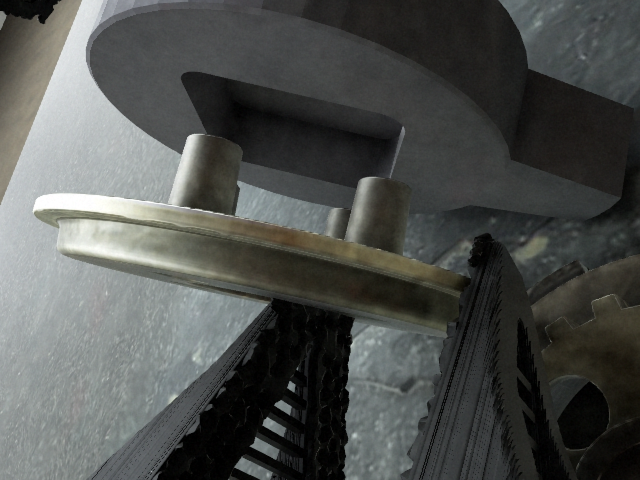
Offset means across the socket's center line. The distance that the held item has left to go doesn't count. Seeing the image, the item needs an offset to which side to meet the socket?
The left
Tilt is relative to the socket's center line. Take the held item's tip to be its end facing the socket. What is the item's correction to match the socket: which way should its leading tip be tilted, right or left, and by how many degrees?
Right, 3.3 degrees
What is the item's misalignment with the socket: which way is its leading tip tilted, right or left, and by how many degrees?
Left, 3.3 degrees
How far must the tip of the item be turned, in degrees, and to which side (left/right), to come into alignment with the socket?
3.3 degrees, right
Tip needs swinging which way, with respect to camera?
Away from the camera.
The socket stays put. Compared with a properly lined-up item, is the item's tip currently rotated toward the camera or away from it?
The tip is rotated 3.9° toward the camera.
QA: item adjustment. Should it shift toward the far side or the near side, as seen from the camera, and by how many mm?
Far side, 6 mm
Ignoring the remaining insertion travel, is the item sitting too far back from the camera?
No.
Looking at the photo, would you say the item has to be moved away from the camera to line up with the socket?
Yes
